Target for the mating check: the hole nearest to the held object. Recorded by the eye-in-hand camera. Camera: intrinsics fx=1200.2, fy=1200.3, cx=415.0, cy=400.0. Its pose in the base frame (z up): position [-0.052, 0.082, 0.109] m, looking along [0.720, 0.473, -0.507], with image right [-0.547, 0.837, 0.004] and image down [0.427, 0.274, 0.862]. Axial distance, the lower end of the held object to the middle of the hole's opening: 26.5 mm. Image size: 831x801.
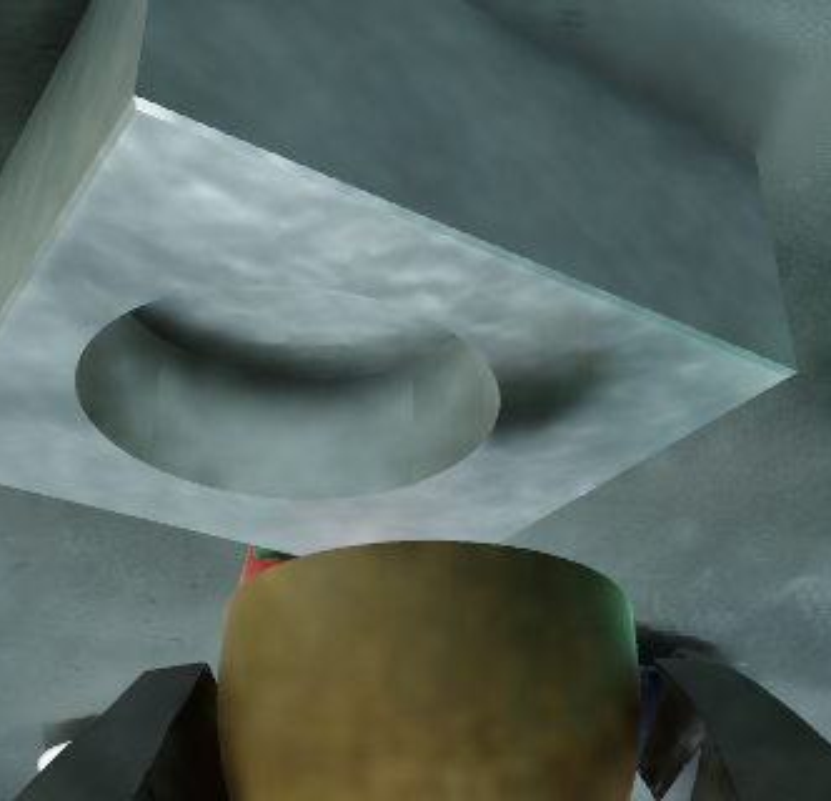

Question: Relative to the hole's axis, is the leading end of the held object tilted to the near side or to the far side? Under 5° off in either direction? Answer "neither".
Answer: neither

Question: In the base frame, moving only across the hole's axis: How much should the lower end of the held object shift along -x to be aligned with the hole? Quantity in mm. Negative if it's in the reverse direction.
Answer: -7.6

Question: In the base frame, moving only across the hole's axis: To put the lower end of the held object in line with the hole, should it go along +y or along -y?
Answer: -y

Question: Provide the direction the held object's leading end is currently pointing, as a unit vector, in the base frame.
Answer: [0.01, 0.00, -1.00]

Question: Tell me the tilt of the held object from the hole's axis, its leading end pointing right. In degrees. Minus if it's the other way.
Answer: -1

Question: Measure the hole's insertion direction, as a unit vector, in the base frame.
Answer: [0.00, 0.00, -1.00]

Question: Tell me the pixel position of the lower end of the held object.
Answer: (424, 617)

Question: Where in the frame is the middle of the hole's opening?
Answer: (288, 408)

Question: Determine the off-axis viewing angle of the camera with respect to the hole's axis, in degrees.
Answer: 60

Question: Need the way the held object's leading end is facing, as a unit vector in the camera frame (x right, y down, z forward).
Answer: [-0.02, -0.86, 0.52]

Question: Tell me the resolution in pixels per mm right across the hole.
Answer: 8.1

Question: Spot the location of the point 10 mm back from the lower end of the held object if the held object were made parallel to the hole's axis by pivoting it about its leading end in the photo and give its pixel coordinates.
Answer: (425, 704)

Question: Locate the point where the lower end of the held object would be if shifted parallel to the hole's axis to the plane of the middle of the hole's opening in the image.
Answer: (422, 415)

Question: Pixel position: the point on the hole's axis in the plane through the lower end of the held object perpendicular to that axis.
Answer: (276, 612)
